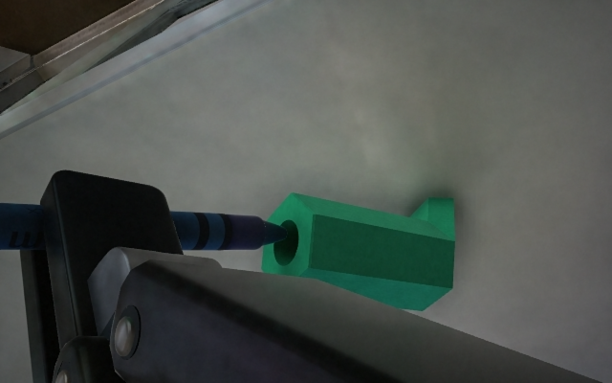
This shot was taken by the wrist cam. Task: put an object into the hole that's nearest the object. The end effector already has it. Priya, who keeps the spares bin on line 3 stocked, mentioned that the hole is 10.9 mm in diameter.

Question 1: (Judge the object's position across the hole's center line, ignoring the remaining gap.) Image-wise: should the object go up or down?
Down
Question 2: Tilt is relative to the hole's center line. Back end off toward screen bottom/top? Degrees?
Toward screen bottom, 6°
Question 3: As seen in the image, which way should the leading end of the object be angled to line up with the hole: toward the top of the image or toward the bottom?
bottom
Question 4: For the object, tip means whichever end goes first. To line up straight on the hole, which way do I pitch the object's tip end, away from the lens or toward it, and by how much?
Toward the lens, 11°
